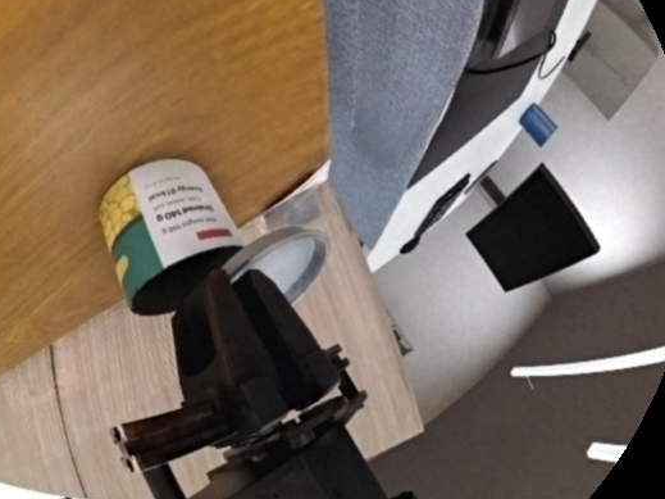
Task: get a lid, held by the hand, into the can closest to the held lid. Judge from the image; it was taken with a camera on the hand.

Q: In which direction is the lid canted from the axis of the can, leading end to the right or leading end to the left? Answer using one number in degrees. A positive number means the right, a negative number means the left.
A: -6

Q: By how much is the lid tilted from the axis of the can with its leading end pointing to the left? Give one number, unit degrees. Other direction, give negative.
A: 6

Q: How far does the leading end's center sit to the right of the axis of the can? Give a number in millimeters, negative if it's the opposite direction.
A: 29

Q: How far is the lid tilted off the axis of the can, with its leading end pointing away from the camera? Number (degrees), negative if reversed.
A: 12

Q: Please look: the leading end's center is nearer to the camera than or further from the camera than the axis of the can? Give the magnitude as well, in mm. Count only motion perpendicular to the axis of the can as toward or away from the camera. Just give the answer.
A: 9 mm nearer

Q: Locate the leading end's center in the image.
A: (261, 278)

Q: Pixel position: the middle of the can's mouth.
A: (192, 285)

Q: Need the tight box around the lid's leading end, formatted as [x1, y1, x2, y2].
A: [201, 225, 312, 321]

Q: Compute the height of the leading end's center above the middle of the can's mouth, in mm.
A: 15

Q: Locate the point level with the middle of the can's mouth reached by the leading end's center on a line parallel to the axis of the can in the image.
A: (244, 250)
